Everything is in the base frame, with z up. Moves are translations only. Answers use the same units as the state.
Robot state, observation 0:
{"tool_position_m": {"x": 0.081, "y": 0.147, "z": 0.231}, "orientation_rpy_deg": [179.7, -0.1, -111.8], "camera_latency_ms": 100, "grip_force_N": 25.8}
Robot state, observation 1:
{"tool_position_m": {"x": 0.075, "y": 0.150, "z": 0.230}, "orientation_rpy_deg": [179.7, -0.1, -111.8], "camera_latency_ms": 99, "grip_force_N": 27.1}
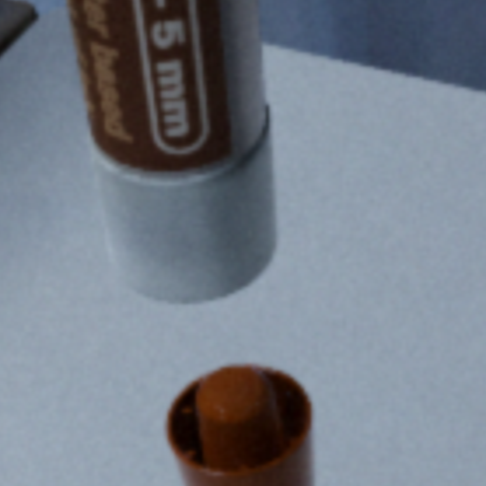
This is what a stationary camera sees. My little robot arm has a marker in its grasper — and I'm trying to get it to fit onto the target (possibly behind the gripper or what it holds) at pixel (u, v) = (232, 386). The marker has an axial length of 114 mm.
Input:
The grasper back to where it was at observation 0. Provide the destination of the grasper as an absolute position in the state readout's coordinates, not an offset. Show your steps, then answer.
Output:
Now at {"x": 0.075, "y": 0.150, "z": 0.230}
Move by {"x": 0.006, "y": -0.003, "z": 0.001}
x: 0.075 + 0.006 = 0.081
y: 0.150 - 0.003 = 0.147
z: 0.230 + 0.001 = 0.231
Answer: {"x": 0.081, "y": 0.147, "z": 0.231}
